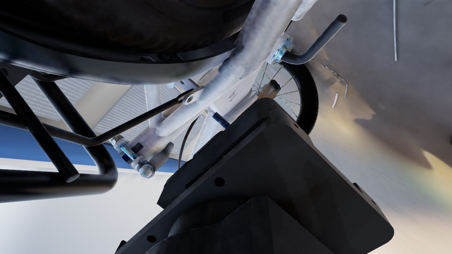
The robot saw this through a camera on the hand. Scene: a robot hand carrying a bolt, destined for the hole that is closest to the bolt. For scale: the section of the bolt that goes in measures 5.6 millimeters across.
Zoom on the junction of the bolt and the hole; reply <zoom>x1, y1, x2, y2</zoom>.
<zoom>160, 40, 260, 140</zoom>
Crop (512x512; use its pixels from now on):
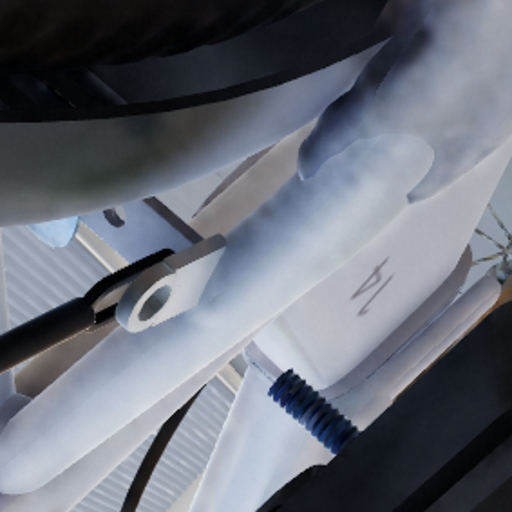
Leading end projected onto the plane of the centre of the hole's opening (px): (160, 272)
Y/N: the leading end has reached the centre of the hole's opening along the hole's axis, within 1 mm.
No
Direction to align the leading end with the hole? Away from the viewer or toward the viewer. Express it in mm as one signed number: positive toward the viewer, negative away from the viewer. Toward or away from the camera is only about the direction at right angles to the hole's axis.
-6.8
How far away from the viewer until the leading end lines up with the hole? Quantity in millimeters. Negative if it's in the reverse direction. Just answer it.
+6.8
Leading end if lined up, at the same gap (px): (270, 410)
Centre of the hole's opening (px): (154, 303)
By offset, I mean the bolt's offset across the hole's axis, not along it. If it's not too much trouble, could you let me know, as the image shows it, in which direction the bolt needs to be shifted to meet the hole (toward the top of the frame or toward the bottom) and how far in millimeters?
Toward the bottom of the frame, 4.1 mm
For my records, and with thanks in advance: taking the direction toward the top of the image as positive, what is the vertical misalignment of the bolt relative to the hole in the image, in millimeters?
+4.1 mm
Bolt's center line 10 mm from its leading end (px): (328, 426)
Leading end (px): (280, 382)
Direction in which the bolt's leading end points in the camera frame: [-0.73, -0.66, 0.18]
